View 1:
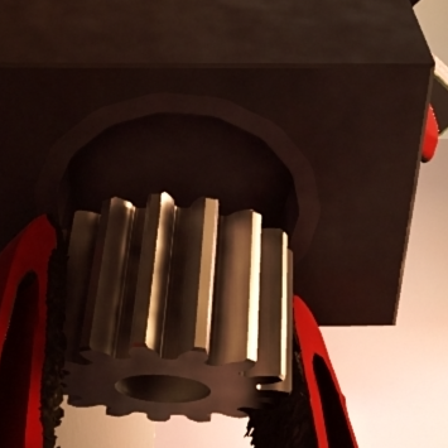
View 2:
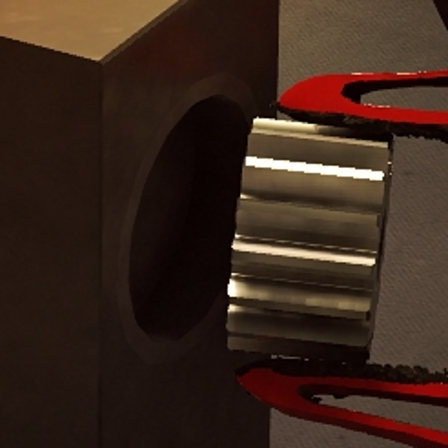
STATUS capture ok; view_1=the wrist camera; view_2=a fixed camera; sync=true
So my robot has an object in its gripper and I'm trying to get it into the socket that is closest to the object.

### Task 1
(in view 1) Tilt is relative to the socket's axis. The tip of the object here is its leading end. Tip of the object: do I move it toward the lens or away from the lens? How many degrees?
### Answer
Away from the lens, 22°
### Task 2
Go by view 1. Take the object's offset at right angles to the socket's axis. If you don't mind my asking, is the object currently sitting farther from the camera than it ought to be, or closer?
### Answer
closer
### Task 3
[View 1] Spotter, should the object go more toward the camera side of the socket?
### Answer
No
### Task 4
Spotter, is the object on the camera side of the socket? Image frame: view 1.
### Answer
Yes
